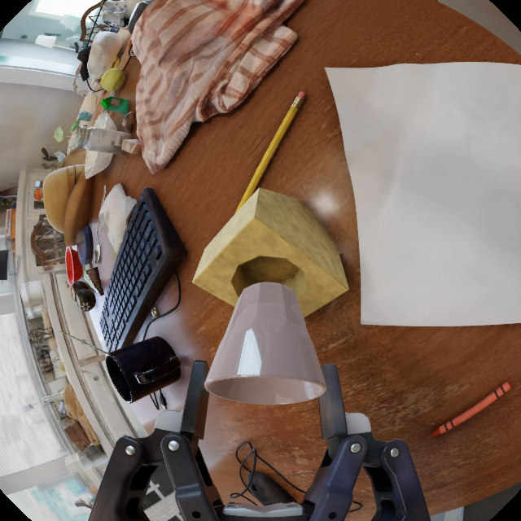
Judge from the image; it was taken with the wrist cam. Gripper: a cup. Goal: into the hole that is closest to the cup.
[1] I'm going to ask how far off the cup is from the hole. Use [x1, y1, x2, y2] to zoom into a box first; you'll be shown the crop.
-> [140, 150, 390, 400]
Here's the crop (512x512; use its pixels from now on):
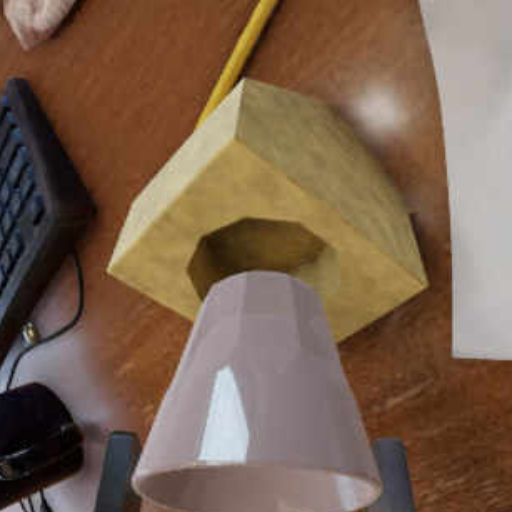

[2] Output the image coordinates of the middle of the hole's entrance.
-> (264, 277)

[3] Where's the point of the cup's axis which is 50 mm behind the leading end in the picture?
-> (257, 472)

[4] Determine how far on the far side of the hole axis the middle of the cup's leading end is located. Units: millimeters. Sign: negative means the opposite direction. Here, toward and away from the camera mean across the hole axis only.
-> 2

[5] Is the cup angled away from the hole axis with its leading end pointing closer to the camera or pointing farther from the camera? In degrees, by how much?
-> Closer, 4.7°

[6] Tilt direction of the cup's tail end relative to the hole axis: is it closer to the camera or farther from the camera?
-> Farther
